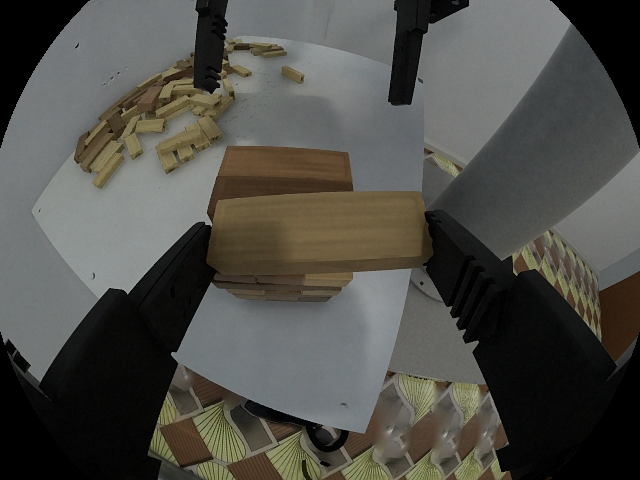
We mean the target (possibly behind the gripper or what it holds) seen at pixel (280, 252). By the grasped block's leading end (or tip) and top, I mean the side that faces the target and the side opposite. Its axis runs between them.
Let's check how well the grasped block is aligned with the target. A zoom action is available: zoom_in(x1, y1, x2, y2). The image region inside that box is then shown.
zoom_in(140, 130, 440, 430)
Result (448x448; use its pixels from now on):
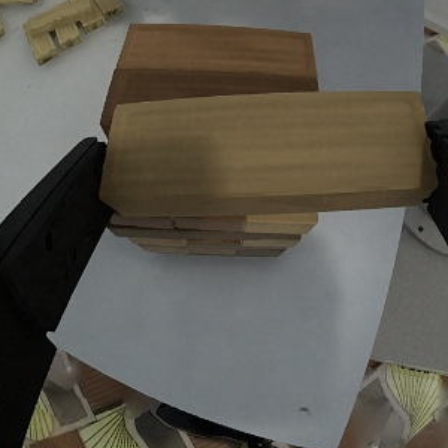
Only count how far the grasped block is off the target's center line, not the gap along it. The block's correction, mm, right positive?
-14.4 mm
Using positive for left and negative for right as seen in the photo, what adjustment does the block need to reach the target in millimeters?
+14.4 mm
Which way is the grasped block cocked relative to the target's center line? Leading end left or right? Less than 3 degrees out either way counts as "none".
right
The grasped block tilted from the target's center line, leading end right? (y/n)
yes
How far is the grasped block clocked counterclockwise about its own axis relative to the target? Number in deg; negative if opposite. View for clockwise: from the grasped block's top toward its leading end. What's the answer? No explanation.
+1
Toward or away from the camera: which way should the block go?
Away from the camera
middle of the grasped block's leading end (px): (269, 167)
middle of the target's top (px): (210, 182)
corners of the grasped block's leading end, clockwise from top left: (135, 132), (402, 120), (420, 206), (123, 217)
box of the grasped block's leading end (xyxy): [123, 120, 420, 217]
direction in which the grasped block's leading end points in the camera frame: [0.04, 0.41, 0.91]
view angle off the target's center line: 23 degrees
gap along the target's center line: 27.4 mm
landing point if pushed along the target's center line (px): (255, 206)
